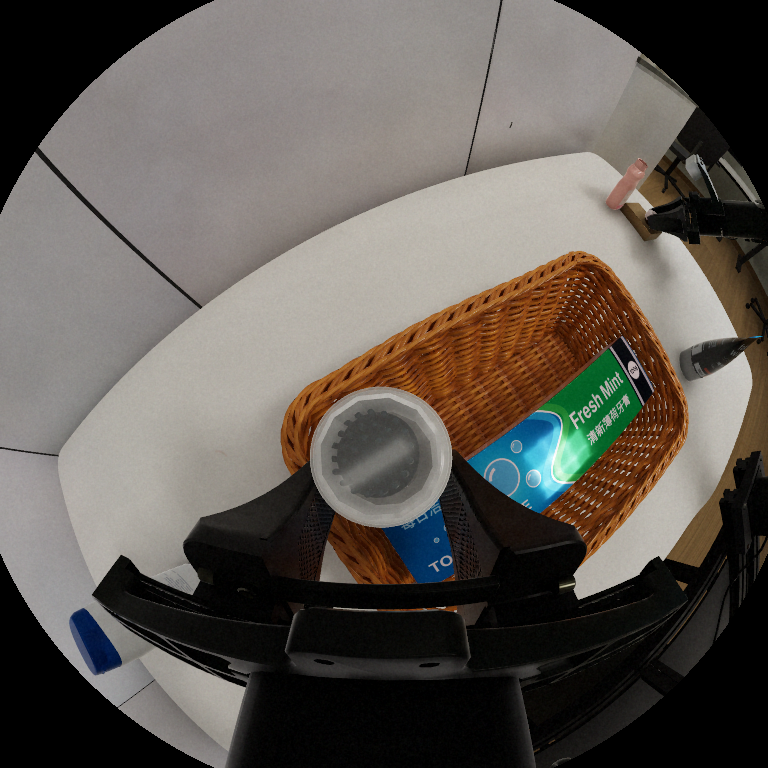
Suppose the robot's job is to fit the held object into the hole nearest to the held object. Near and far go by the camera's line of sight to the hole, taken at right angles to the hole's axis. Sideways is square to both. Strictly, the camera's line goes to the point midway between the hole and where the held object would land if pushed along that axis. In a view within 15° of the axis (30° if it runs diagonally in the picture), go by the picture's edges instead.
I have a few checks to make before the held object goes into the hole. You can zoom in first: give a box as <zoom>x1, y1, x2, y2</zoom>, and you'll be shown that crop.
<zoom>610, 180, 710, 280</zoom>
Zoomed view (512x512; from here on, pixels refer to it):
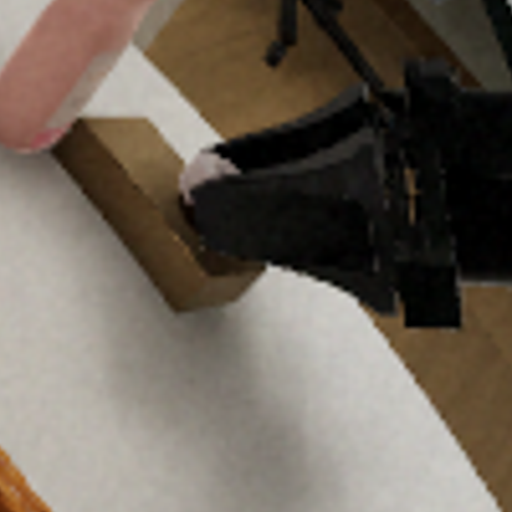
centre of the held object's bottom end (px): (205, 205)
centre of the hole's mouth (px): (205, 225)
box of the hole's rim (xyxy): [176, 193, 233, 256]
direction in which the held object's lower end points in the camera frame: [0.04, 0.24, 0.97]
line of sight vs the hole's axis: 67.3°
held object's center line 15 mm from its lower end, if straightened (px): (229, 178)
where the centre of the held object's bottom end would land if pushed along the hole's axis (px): (189, 222)
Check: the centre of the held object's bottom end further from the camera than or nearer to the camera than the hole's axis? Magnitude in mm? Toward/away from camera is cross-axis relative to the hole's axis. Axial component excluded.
Unclear from this view: probably between 20.0 mm nearer and 2.0 mm further. A closer look or another angle would help.
